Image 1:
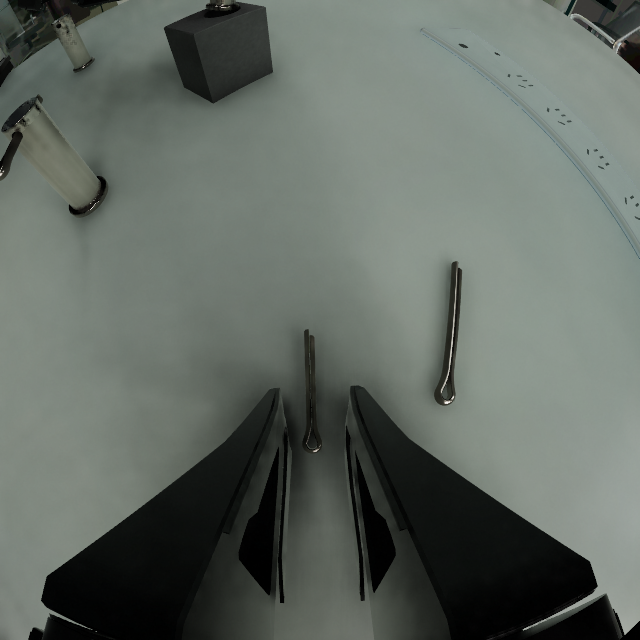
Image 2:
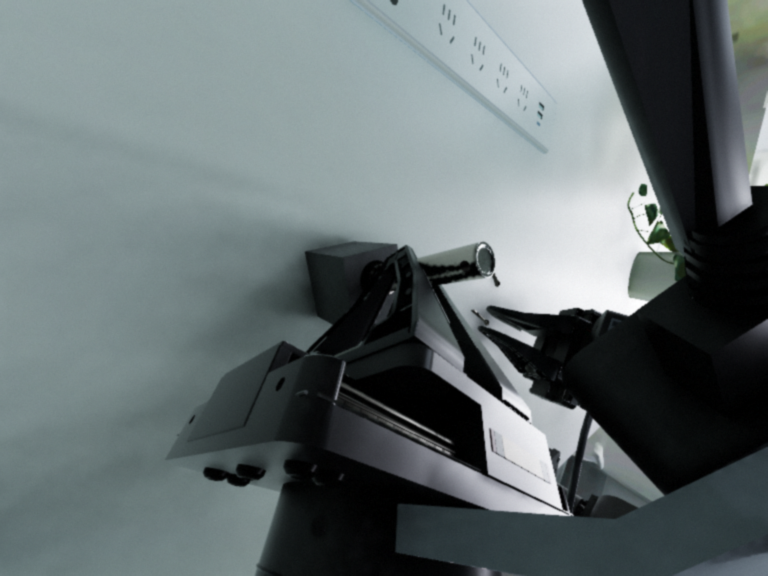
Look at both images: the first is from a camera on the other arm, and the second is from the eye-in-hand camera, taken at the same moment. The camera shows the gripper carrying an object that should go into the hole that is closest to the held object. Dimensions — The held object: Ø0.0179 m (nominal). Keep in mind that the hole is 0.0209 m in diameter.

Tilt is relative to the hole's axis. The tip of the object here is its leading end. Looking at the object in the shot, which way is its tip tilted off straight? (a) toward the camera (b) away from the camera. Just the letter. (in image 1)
a
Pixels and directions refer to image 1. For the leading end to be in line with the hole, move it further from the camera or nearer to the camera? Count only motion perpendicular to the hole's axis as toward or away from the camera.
Further
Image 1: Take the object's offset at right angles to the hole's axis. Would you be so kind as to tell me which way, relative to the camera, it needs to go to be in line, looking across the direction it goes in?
Away from the camera
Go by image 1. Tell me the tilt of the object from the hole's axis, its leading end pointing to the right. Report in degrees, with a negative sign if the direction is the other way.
-15
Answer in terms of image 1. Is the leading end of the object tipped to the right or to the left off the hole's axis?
Left
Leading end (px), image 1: (221, 8)
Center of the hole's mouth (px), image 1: (222, 11)
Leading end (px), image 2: (381, 280)
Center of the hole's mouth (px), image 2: (375, 279)
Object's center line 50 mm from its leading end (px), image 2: (456, 265)
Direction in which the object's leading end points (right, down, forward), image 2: [-0.62, 0.10, 0.78]
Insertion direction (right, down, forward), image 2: [-0.62, -0.16, 0.77]
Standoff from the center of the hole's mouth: 3 mm
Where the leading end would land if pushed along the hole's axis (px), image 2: (378, 279)
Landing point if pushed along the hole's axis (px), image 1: (222, 12)
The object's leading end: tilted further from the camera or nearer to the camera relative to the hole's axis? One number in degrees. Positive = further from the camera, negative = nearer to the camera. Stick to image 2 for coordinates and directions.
3
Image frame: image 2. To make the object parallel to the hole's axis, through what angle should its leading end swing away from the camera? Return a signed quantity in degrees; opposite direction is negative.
-3
